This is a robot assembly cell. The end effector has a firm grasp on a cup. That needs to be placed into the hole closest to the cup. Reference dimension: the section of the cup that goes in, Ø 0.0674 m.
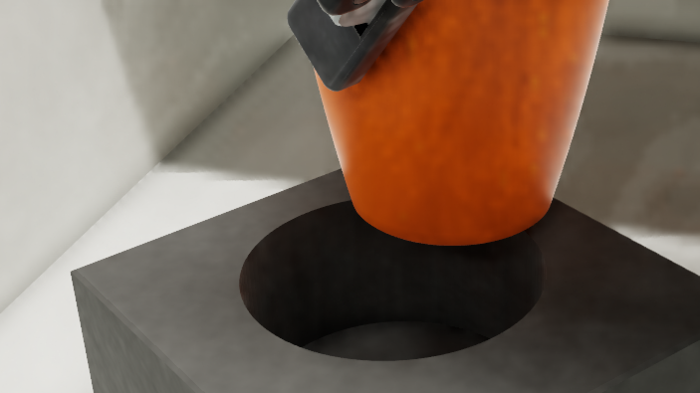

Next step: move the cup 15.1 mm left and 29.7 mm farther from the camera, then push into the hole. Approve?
No. That move goes the wrong way. Move the cup 15.1 mm left and 29.7 mm closer to the camera. Then guide it straight in.

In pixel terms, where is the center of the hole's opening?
(391, 270)

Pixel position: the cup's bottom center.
(450, 197)

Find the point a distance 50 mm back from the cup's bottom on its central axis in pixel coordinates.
(452, 12)

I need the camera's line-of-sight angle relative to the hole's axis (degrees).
58°

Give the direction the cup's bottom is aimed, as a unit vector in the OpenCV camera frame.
[0.03, 0.87, 0.49]

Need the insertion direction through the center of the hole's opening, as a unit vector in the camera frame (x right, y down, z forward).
[0.06, 0.87, 0.50]

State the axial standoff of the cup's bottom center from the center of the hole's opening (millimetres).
2.5 mm

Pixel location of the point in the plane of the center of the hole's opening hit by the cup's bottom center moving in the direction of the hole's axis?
(451, 205)
